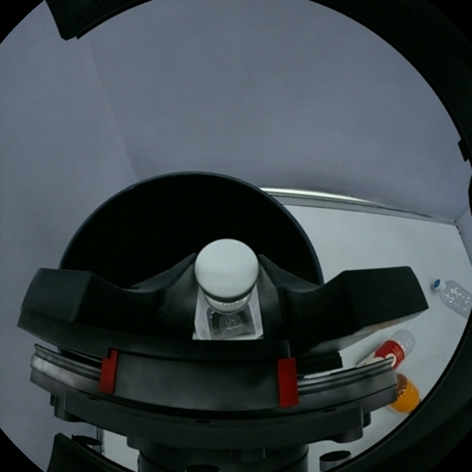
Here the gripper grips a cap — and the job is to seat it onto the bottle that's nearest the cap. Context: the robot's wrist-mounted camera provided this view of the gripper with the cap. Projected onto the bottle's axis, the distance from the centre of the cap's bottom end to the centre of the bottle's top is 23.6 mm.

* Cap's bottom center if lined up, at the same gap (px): [225, 271]
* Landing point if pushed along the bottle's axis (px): [228, 285]
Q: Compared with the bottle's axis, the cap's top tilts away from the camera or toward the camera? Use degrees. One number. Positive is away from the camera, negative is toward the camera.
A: 0
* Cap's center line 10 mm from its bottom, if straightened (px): [226, 267]
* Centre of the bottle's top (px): [226, 283]
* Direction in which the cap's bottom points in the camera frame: [-0.01, 0.53, 0.85]
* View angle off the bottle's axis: 19 degrees
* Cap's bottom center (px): [227, 273]
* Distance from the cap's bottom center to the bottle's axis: 1.8 mm
